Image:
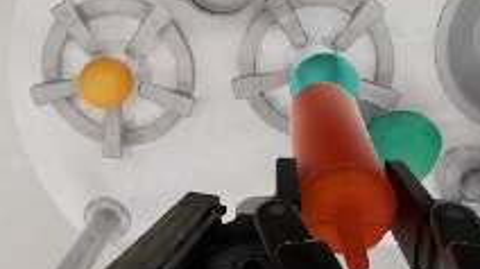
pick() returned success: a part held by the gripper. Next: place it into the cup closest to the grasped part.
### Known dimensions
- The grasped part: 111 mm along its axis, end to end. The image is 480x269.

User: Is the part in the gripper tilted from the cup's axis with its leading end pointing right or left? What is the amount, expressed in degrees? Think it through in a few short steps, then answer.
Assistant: Leading end at [322, 112]
50 mm back along its center line: [333, 160]
If it were straight, that would be at [335, 148]
The difference has a component of 0.9 px left
At about 2.45 px/mm, that's 0.9 / 2.45 = 0.4 mm
Its rear end leans asin(0.4 / 50) = 0° that way
Answer: 0°

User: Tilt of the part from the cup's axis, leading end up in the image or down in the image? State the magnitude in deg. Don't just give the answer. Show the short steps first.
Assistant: Leading end at [322, 112]
50 mm back along its center line: [333, 160]
If it were straight, that would be at [335, 148]
The difference has a component of 11.9 px down in the image
At about 2.29 px/mm, that's 11.9 / 2.29 = 5.2 mm
Its rear end leans asin(5.2 / 50) = 6° that way, so its leading end points up in the image
Answer: up, 6°

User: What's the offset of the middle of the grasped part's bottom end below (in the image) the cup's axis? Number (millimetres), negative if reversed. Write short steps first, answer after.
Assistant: Leading end at [322, 112], cup at [324, 86]
Gap along the axis ≈ 82.1 mm
Pushed straight in, it lands at [311, 78]
Its miss has a component of 7.6 px up in the image
Scale that way ≈ 1.41 px/mm
Offset = 7.6 / 1.41 = 5.4 mm
Answer: -5.4

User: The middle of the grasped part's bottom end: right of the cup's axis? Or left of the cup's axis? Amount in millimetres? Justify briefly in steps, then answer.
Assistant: Leading end at [322, 112], cup at [324, 86]
Gap along the axis ≈ 82.1 mm
Pushed straight in, it lands at [311, 78]
Its miss has a component of 13.9 px left
Scale that way ≈ 1.45 px/mm
Offset = 13.9 / 1.45 = 9.6 mm
Answer: left, 9.6 mm
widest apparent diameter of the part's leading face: 68 px
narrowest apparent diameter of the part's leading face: 62 px
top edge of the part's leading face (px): [324, 80]
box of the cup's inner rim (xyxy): [291, 53, 358, 117]
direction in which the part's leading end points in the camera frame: [0.03, -0.34, 0.94]
